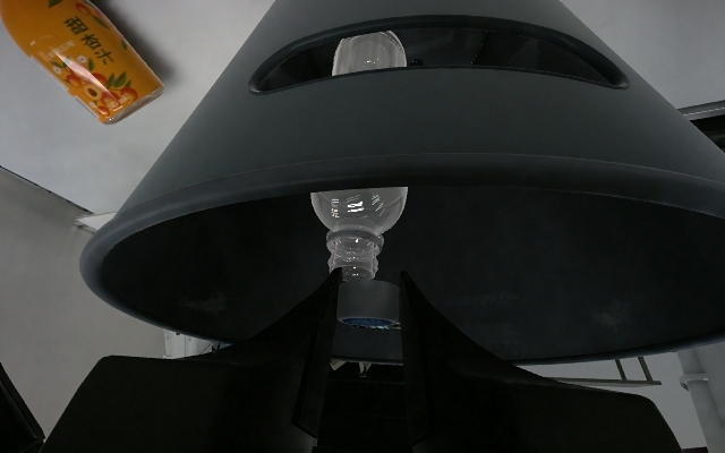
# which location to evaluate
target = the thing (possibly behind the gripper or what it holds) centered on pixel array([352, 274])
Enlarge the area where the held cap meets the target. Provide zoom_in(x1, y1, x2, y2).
zoom_in(320, 220, 450, 350)
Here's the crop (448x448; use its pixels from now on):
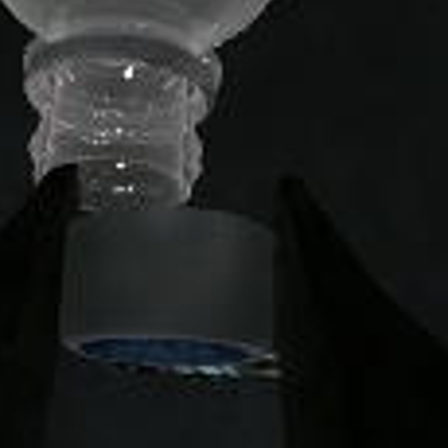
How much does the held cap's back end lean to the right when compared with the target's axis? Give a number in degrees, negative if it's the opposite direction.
0.4
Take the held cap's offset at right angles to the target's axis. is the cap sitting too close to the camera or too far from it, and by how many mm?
too close to the camera, 3.3 mm
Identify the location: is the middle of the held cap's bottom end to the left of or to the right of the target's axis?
right
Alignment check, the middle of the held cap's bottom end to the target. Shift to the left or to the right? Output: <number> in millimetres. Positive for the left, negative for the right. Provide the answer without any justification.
9.1
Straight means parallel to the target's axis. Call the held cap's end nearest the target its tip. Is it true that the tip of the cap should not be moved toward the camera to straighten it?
Yes
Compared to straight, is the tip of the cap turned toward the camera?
Yes
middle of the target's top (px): (112, 188)
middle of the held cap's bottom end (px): (169, 236)
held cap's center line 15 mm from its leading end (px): (165, 341)
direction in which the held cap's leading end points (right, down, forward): [0.05, -0.89, 0.46]
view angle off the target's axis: 68.8 degrees
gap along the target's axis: 8.3 mm
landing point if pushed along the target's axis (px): (171, 184)
